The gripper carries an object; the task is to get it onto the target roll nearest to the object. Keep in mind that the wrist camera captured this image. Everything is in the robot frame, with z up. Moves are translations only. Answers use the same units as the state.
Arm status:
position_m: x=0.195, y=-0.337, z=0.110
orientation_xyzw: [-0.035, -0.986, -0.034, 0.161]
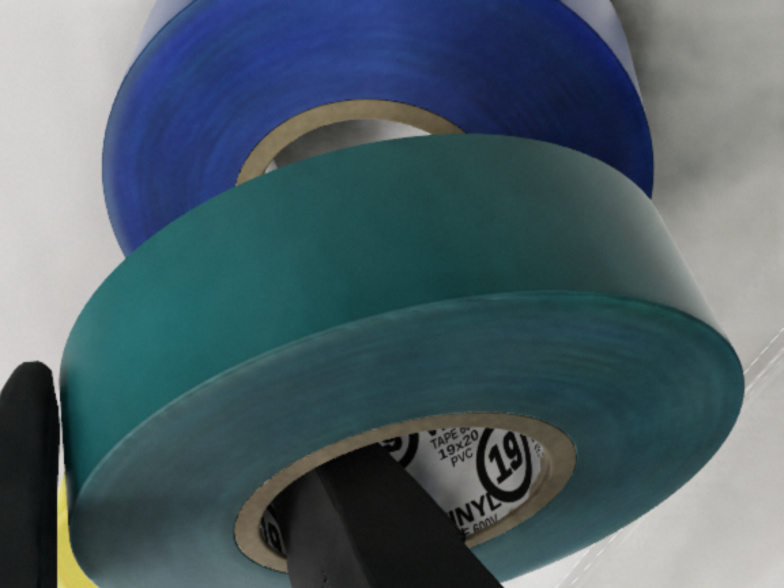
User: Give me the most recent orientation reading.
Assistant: [-0.035, -0.986, -0.034, 0.161]

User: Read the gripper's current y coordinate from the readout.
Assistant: -0.337

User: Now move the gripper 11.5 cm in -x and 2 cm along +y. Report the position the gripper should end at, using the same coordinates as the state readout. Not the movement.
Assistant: x=0.080, y=-0.317, z=0.110
